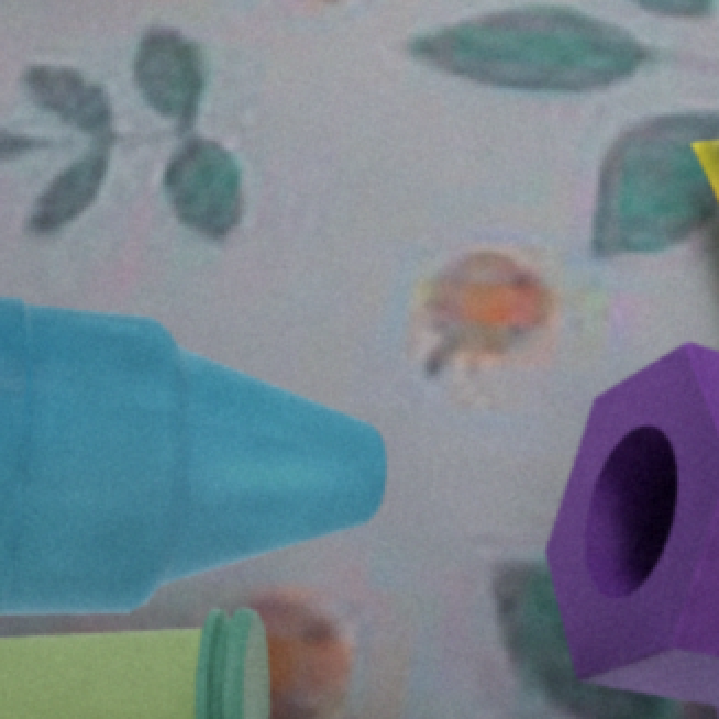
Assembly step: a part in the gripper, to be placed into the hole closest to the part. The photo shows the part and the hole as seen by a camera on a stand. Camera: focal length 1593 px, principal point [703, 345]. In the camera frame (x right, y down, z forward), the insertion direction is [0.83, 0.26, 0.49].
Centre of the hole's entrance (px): [629, 511]
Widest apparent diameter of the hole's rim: 177 px
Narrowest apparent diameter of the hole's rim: 84 px
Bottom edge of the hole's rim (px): [608, 597]
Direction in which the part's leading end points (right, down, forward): [0.88, 0.08, 0.47]
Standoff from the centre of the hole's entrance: 34.7 mm
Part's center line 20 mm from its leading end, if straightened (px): [201, 434]
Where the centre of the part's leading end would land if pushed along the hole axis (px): [631, 534]
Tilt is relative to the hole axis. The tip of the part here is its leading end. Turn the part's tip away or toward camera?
away
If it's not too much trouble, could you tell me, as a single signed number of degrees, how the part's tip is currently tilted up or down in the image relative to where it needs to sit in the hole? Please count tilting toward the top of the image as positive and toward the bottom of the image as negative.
+10°
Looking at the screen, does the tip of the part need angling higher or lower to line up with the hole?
Lower
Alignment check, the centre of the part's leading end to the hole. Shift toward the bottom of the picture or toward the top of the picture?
Up
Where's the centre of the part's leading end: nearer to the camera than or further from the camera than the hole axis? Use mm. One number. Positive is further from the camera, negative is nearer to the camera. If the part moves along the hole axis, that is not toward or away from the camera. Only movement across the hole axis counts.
-1.9
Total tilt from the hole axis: 10 degrees
